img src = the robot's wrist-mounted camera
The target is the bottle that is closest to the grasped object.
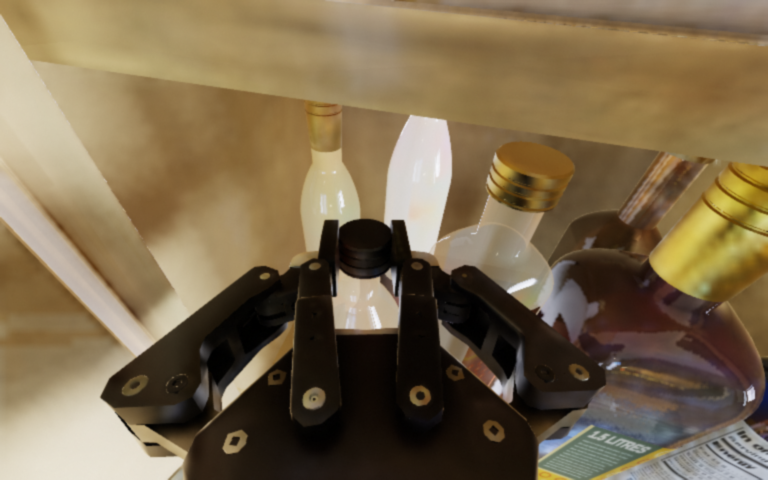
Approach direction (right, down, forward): [-0.06, 0.74, 0.67]
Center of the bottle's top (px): (358, 267)
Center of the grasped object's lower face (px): (364, 261)
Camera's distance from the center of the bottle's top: 17.3 cm
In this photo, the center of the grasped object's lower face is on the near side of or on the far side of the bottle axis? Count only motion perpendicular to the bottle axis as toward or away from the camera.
Far side
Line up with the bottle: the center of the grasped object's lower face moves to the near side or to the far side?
Near side
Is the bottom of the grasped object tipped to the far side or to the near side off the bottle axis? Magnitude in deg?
7 deg to the near side
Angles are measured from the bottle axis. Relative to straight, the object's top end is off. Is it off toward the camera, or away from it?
away
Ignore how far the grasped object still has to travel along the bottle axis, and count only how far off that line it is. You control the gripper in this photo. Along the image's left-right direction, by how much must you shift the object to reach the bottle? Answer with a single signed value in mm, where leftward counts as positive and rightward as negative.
+3.5 mm
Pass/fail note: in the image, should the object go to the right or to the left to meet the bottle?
To the left
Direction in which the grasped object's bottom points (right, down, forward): [-0.04, 0.81, 0.58]
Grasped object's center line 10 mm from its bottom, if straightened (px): (365, 248)
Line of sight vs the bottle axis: 42 deg
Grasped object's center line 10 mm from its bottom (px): (364, 246)
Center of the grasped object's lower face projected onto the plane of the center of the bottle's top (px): (364, 265)
